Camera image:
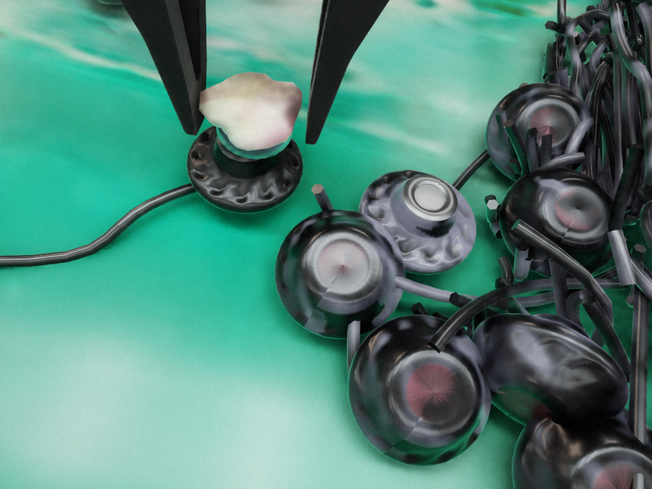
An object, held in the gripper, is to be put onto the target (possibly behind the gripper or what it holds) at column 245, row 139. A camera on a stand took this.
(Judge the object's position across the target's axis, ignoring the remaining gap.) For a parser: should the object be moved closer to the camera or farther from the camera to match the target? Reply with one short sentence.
It should be moved closer to the camera.

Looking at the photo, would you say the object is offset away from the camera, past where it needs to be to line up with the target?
Yes

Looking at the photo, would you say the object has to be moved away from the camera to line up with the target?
No

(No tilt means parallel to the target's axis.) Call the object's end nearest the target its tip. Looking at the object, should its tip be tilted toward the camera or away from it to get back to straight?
toward

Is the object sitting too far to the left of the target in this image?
No

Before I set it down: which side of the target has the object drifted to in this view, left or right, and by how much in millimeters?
Right, 3.2 millimeters

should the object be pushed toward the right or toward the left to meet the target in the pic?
toward the left
